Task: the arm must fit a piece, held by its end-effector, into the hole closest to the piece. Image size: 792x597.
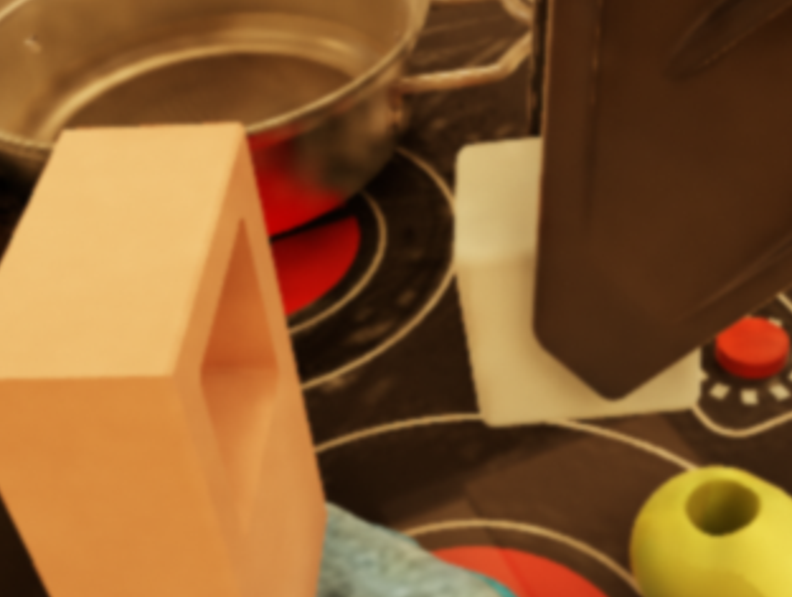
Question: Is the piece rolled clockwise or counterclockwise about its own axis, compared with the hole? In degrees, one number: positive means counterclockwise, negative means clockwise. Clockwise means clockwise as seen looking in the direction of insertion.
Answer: -6

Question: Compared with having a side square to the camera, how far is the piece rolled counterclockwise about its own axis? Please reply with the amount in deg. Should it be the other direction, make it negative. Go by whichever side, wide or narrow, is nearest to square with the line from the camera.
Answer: +33

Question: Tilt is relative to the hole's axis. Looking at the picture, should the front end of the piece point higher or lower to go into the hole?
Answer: higher

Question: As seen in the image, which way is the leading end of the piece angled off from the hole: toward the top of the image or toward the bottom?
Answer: bottom

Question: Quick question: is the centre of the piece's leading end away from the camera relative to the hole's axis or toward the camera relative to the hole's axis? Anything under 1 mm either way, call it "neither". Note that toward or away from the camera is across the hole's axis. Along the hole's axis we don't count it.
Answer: away
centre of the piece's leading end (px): (468, 284)
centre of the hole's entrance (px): (244, 375)
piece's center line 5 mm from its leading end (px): (512, 279)
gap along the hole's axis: 25 mm
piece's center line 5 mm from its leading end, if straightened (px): (512, 283)
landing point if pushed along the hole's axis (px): (250, 290)
